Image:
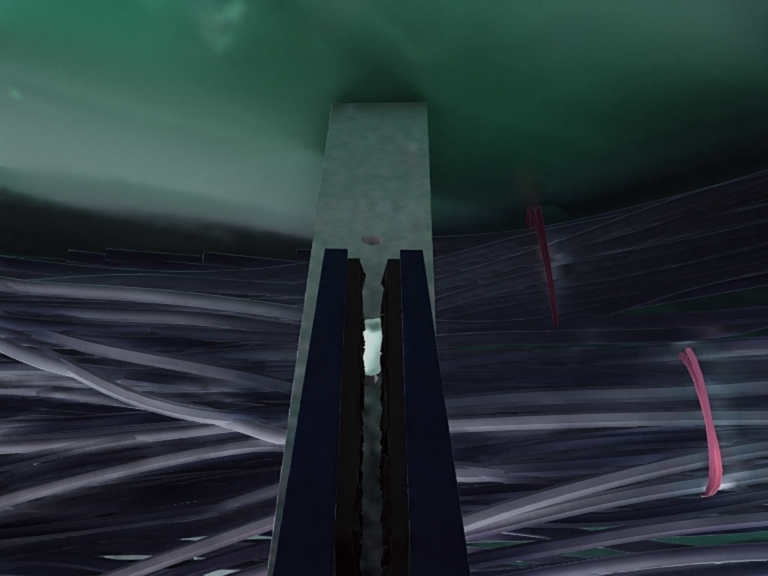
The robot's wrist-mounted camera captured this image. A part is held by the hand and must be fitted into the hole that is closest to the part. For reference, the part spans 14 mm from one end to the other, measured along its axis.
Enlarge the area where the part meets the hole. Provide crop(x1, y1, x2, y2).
crop(310, 320, 410, 420)
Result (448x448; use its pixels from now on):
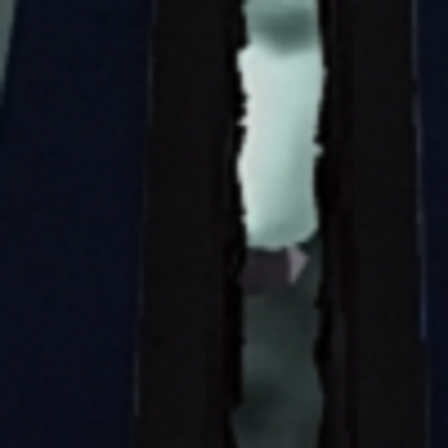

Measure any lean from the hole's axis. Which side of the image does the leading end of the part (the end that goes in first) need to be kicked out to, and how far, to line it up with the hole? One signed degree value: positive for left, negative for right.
-4°

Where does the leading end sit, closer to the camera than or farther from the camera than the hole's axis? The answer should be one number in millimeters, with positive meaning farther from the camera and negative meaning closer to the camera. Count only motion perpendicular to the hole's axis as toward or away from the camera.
-0.2

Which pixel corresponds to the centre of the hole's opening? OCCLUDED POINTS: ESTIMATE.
(246, 268)

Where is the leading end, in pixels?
(272, 248)

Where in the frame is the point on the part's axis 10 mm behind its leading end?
(279, 80)

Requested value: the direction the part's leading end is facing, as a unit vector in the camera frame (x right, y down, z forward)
[-0.04, 0.73, 0.68]

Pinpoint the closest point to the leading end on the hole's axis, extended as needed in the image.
(245, 246)

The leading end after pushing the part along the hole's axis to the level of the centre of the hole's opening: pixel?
(273, 270)
